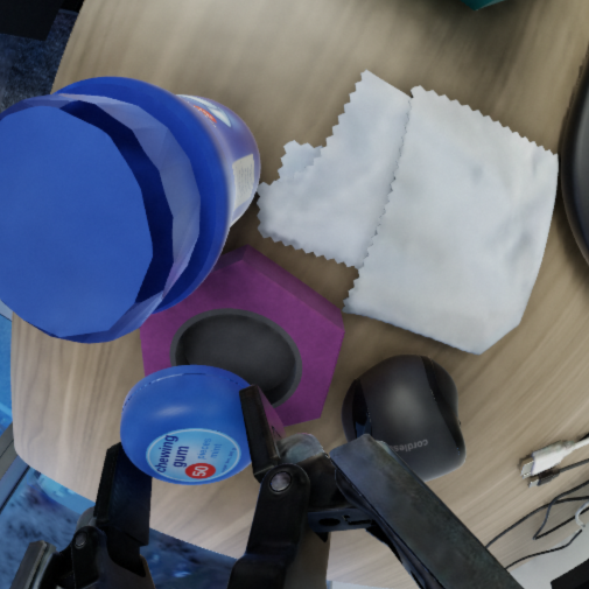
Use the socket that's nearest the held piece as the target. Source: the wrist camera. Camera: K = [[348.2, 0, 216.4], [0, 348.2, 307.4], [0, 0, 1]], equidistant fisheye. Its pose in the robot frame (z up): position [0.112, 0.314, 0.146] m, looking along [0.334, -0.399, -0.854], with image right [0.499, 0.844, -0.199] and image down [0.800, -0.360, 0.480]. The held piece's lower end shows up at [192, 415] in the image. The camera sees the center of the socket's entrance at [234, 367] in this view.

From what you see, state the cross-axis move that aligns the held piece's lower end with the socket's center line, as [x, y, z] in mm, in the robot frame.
[6.6, 9.2, 0.0]
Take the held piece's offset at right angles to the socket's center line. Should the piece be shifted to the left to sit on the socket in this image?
No
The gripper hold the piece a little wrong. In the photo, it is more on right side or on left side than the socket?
Left side
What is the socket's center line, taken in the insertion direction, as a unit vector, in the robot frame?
[0.00, 0.00, -1.00]
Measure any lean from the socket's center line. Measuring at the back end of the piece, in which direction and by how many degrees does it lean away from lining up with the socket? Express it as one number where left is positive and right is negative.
-16°
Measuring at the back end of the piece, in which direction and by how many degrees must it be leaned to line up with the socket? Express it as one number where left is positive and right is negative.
+16°
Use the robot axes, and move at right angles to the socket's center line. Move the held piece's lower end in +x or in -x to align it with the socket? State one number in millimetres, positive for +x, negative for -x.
6.6
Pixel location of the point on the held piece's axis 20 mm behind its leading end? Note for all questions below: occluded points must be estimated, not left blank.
[193, 455]
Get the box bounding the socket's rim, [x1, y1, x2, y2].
[175, 314, 296, 410]
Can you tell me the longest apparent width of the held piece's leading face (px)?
136 px
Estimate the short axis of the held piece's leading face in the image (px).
93 px
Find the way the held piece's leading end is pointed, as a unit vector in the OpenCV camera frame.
[-0.08, -0.49, 0.87]
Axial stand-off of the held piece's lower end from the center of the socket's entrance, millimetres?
34.5 mm
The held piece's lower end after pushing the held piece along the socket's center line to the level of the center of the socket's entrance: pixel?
[210, 363]
